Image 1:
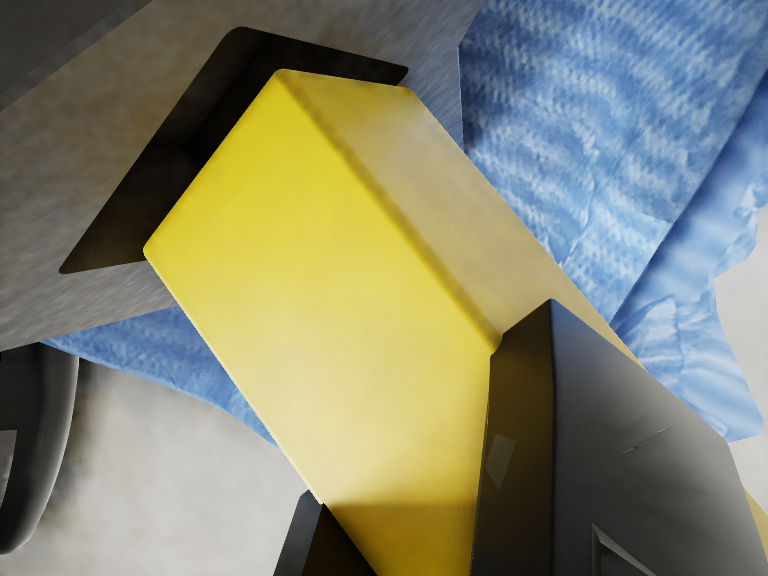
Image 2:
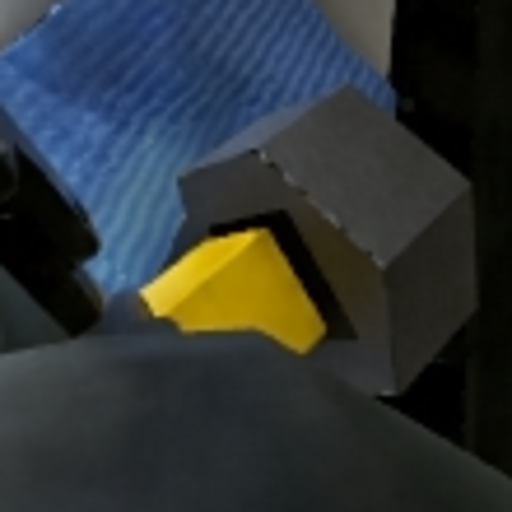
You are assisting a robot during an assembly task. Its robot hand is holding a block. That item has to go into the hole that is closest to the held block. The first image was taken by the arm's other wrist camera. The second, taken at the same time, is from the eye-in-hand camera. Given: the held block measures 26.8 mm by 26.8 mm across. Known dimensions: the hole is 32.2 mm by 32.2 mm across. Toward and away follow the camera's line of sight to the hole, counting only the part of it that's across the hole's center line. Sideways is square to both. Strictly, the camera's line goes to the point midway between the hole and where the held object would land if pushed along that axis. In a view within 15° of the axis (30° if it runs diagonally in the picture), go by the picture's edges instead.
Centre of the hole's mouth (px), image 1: [248, 163]
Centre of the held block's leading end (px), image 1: [281, 161]
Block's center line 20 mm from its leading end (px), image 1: [386, 297]
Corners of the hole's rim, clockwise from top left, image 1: [233, 23], [412, 68], [256, 241], [53, 276]
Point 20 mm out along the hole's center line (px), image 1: [357, 308]
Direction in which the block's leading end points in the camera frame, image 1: [-0.60, -0.78, 0.18]
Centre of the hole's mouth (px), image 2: [278, 280]
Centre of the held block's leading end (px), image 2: [264, 283]
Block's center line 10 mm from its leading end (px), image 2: [235, 308]
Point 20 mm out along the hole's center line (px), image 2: [216, 334]
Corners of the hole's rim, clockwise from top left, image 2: [206, 226], [285, 208], [361, 340], [273, 342]
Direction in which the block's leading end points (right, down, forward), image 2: [0.69, -0.43, 0.59]
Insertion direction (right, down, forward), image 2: [0.69, -0.42, 0.59]
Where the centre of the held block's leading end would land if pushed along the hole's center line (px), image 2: [265, 282]
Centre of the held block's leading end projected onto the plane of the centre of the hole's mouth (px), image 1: [280, 161]
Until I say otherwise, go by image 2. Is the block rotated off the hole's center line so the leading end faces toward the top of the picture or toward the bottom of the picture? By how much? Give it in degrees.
0 degrees
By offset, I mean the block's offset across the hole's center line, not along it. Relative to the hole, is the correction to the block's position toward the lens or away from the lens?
Toward the lens
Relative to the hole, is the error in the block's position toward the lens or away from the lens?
Away from the lens
